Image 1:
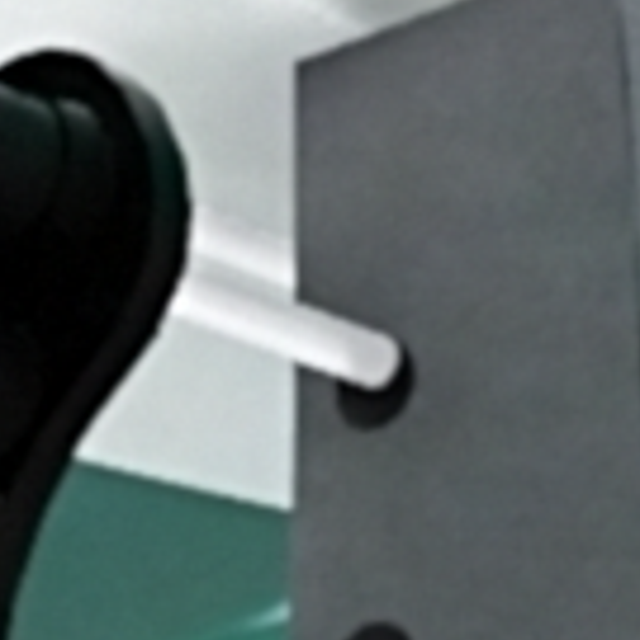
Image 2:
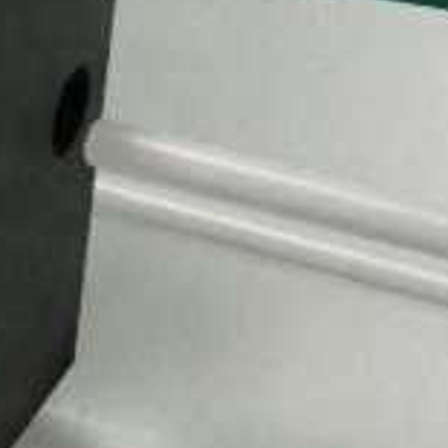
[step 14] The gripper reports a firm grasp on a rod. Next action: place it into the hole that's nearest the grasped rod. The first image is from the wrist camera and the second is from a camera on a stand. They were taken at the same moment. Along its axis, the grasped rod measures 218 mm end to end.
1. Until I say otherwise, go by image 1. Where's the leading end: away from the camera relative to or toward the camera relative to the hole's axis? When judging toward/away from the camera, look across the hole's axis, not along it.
Toward
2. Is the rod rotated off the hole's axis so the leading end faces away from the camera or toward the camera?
Toward
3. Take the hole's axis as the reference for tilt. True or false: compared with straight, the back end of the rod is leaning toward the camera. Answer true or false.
false
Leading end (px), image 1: (381, 362)
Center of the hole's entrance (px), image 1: (374, 384)
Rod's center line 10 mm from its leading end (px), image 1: (307, 335)
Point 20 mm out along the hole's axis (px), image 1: (237, 333)
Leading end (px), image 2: (89, 139)
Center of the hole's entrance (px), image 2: (71, 111)
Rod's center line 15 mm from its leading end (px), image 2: (244, 180)
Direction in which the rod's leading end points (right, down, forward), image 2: [-0.92, -0.28, 0.28]
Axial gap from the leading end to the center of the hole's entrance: 3.2 mm
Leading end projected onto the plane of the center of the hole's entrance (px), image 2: (58, 131)
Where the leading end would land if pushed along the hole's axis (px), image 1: (402, 370)
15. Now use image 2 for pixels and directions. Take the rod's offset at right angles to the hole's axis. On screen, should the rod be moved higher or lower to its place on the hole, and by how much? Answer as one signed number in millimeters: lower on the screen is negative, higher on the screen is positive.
+2.1 mm
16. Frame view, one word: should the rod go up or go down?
up
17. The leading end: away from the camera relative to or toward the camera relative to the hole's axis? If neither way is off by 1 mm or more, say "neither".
Toward
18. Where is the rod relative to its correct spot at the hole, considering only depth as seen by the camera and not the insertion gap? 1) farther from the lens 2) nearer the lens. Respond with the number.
2
